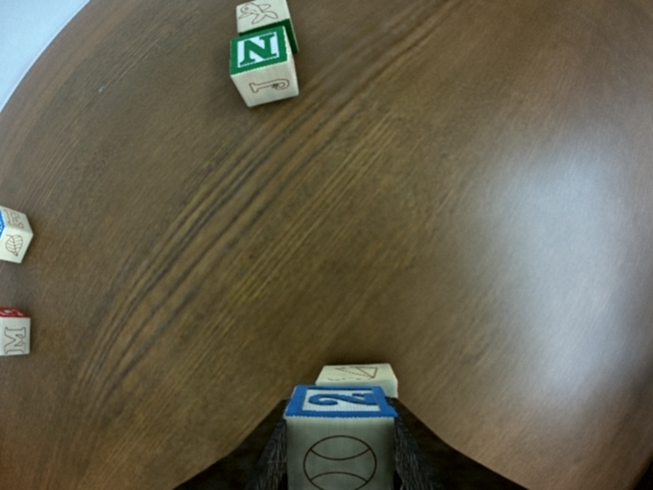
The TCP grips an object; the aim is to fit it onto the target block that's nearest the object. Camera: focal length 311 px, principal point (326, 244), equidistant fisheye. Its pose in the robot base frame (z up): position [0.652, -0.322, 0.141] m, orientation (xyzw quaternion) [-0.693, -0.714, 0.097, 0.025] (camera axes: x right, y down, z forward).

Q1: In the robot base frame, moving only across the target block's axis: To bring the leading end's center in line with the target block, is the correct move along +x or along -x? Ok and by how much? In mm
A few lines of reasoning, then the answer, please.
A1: Move right ≈ 6.6 mm, along [0.03, 1.00, 0.00]
Move farther from the camera ≈ -0.9 mm, along [1.00, -0.03, 0.00]
x: 6.6 × 0.03 + -0.9 × 1.0 = -0.7 mm
Answer: 0.7 mm -x
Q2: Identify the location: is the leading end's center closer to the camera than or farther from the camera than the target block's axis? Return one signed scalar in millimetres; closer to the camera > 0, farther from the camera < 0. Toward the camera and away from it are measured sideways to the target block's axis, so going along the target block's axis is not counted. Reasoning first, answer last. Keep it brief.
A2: Leading end at (337, 424), target block at (356, 420)
Gap along the axis ≈ 2.8 mm
Pushed straight on, it lands at (338, 421)
Its miss has a component of 2.2 px farther from the camera
Scale that way ≈ 2.44 px/mm
Offset = 2.2 / 2.44 = 0.9 mm
Answer: -0.9
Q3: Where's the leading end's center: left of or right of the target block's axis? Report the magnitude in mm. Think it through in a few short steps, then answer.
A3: Leading end at (337, 424), target block at (356, 420)
Gap along the axis ≈ 2.8 mm
Pushed straight on, it lands at (338, 421)
Its miss has a component of 18.4 px left
Scale that way ≈ 2.78 px/mm
Offset = 18.4 / 2.78 = 6.6 mm
Answer: 6.6 mm left
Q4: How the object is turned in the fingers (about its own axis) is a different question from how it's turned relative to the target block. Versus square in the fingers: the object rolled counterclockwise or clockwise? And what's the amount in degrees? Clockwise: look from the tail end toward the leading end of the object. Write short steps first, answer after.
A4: Across its leading end, its midline runs from (295, 422) to (380, 423)
Square in the fingers, that would run from (295, 423) to (380, 422)
So it's rolled about 2° clockwise
Answer: 2 deg clockwise
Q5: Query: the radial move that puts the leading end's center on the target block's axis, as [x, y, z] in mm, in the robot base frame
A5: [-0.7, 6.6, 0.0]
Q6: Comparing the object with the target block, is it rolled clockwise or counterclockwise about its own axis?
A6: Clockwise
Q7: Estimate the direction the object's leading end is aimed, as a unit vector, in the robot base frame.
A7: [0.00, -0.08, -1.00]
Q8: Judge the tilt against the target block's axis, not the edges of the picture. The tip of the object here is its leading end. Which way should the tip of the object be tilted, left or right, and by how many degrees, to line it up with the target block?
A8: Right, 5 degrees
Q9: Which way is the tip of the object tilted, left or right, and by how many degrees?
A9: Left, 5 degrees
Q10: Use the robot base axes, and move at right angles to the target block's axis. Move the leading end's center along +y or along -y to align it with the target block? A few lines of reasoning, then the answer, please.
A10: Move right ≈ 6.6 mm, along [0.03, 1.00, 0.00]
Move farther from the camera ≈ -0.9 mm, along [1.00, -0.03, 0.00]
y: 6.6 × 1.0 + -0.9 × -0.03 = 6.6 mm
Answer: +y
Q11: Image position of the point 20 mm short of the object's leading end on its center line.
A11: (339, 449)
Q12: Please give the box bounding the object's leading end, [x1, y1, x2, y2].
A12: [295, 383, 382, 458]
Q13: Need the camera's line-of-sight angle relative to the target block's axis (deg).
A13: 22
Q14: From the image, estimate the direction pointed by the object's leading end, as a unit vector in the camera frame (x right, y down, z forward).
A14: [0.02, 0.17, 0.99]
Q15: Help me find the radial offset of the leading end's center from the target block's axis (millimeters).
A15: 6.7
